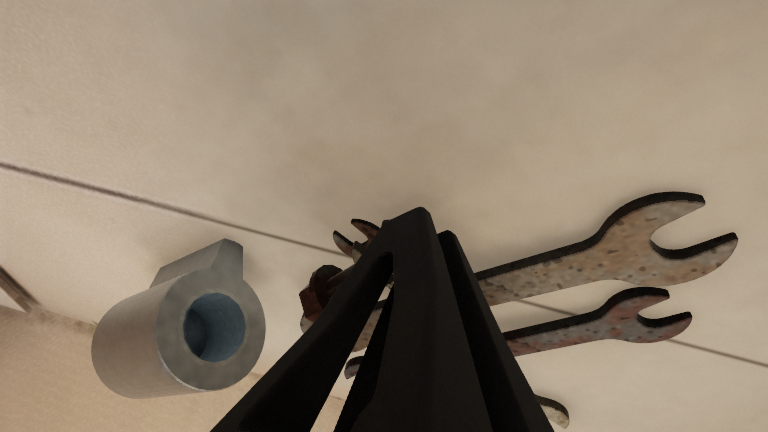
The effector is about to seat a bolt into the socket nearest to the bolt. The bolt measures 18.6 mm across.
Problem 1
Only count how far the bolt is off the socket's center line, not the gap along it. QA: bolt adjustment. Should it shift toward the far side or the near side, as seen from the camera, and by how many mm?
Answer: Near side, 11.9 mm
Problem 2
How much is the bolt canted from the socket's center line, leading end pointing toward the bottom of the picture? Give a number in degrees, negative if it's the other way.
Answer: 12
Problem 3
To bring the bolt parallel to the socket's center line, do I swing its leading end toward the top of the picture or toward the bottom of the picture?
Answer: Up
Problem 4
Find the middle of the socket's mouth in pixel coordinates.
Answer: (216, 326)
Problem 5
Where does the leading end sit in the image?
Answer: (317, 305)
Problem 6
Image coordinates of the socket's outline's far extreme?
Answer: (245, 319)
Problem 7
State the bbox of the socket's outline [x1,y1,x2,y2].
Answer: [182, 292, 245, 362]
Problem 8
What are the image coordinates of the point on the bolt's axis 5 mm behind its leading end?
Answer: (328, 298)
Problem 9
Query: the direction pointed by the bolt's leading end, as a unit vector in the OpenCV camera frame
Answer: [-0.73, 0.48, 0.48]
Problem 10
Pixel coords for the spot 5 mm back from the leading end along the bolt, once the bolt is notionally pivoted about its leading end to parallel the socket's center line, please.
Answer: (329, 302)
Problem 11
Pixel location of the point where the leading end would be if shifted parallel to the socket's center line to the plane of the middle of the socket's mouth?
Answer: (247, 323)
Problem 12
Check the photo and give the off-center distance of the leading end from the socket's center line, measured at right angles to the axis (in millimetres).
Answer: 12.0 mm
